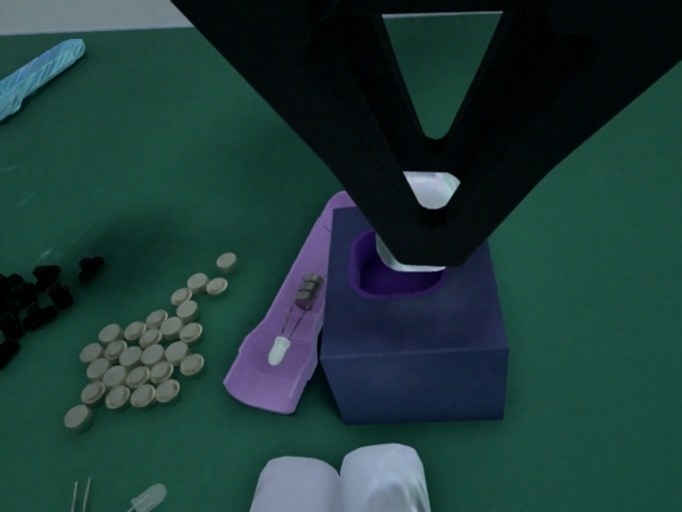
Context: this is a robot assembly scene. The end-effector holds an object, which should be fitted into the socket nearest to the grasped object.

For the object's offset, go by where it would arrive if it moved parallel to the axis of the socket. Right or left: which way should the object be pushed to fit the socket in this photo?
It should be pushed to the left.
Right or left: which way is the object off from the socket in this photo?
It's off to the right.
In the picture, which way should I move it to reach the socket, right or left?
left
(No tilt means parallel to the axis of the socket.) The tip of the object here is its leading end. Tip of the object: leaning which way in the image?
Left
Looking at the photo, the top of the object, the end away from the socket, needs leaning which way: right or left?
left
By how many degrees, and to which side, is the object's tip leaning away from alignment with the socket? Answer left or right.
7 degrees, left
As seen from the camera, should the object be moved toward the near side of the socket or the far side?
far
